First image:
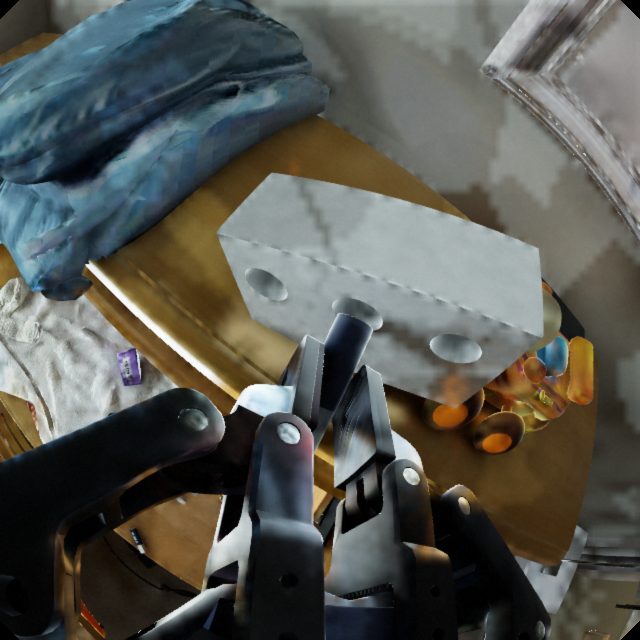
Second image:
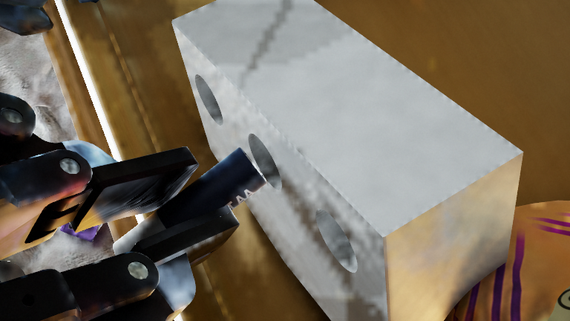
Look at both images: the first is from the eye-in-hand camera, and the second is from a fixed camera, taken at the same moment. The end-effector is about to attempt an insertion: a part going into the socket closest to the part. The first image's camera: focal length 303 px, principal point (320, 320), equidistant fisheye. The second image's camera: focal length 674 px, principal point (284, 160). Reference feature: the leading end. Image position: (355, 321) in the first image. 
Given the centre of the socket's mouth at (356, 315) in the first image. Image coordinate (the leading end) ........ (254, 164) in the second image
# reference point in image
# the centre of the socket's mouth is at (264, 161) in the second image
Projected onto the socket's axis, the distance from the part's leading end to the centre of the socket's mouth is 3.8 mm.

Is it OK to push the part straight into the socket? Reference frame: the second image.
No. Swing the part's tail end 9.3° up in the image and 16.3° towards the camera, pivoting on its leading end. Move the part 2.1 mm away from the camera. Then slide it straight in.
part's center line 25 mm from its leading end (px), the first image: (326, 384)
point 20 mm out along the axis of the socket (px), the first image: (337, 361)
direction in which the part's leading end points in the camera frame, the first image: [0.43, -0.89, 0.15]
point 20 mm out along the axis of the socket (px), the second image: (208, 192)
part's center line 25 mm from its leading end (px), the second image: (190, 213)
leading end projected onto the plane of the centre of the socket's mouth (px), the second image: (264, 158)
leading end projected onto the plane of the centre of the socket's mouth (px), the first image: (359, 313)
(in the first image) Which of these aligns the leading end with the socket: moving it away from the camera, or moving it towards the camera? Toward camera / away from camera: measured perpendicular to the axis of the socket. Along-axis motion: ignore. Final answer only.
away
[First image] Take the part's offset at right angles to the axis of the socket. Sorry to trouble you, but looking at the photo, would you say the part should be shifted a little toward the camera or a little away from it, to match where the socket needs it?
away
